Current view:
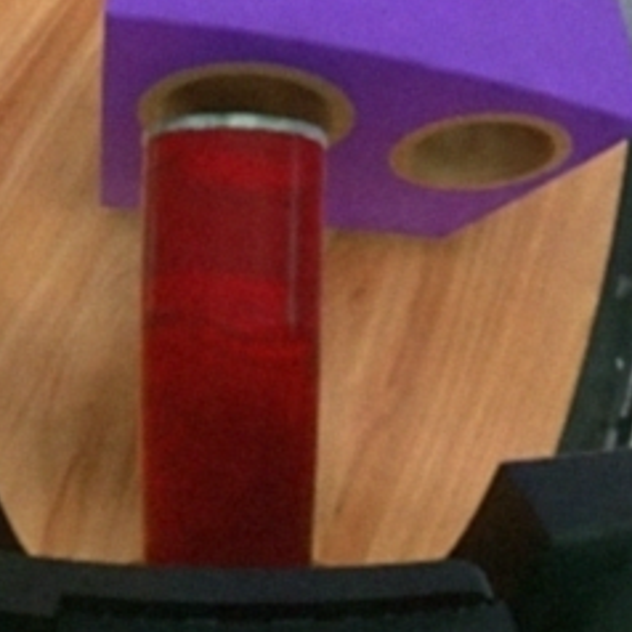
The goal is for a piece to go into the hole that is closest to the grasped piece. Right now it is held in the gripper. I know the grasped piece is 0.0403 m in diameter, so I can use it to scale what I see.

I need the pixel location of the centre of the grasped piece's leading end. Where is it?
(235, 136)
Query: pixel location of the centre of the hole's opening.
(245, 120)
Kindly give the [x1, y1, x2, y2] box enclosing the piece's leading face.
[143, 113, 327, 154]
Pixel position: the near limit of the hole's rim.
(248, 73)
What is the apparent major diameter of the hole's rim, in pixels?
179
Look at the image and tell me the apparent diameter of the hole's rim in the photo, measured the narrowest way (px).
82
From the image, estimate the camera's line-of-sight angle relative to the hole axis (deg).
62.9
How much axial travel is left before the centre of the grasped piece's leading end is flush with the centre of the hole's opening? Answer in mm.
6.7 mm
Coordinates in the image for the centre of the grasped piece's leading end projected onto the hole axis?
(245, 146)
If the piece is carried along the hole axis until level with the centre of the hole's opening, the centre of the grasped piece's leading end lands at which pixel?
(236, 109)
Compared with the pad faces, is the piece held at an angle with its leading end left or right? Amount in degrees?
0.2 degrees left
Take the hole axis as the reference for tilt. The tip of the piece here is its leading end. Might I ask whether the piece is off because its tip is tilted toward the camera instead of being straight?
Yes
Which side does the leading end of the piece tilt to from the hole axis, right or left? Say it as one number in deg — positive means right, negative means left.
-0.3
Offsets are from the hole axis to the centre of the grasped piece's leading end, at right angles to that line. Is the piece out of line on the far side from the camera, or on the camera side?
On the camera side, 5.0 mm.
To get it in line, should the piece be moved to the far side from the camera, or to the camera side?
To the far side from the camera, 5.0 mm.
